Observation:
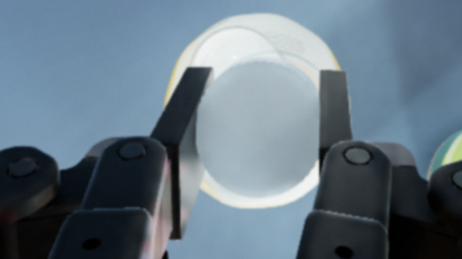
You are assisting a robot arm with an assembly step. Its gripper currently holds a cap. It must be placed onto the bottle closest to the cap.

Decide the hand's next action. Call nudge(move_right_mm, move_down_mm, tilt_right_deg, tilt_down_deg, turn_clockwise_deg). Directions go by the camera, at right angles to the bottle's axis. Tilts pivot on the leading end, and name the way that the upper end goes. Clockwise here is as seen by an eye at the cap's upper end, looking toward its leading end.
nudge(-8.5, -12.3, 0, -13, 0)
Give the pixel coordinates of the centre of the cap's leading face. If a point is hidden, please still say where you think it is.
(263, 119)
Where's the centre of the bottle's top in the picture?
(234, 72)
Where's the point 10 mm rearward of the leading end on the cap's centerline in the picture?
(260, 125)
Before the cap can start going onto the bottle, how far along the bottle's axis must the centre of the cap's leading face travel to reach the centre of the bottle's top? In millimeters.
Hard to tell from nearly end-on: roughly 2 to 20 mm. A side view would settle it.
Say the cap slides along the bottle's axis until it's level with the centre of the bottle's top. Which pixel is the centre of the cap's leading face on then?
(265, 121)
